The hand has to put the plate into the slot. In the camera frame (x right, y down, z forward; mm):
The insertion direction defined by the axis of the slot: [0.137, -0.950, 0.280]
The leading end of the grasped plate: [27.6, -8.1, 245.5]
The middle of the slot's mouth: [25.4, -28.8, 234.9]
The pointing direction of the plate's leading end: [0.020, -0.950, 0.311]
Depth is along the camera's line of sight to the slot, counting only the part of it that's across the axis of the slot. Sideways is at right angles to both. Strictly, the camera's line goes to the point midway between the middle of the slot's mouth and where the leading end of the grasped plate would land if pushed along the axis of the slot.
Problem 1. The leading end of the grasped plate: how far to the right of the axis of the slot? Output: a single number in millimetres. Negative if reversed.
3.5
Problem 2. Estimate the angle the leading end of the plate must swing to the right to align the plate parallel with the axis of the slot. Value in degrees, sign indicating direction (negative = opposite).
7
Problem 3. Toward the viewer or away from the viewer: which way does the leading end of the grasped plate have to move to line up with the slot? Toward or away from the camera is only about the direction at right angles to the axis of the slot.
toward
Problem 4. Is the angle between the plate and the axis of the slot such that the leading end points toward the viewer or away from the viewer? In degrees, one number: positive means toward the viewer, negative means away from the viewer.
-1
